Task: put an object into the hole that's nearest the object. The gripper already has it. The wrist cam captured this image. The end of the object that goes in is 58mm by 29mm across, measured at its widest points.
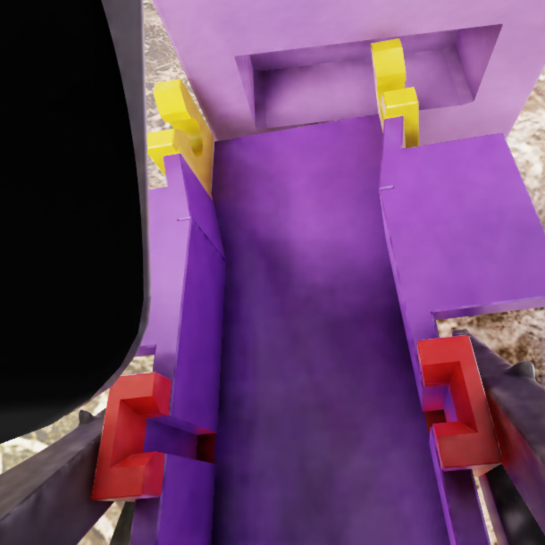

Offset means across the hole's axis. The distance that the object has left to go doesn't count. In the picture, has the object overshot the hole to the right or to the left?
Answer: It has overshot to the left.

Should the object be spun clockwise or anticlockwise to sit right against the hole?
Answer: clockwise

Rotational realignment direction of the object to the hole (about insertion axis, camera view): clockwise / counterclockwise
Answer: clockwise

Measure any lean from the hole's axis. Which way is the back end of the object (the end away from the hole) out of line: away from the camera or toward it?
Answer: Toward it
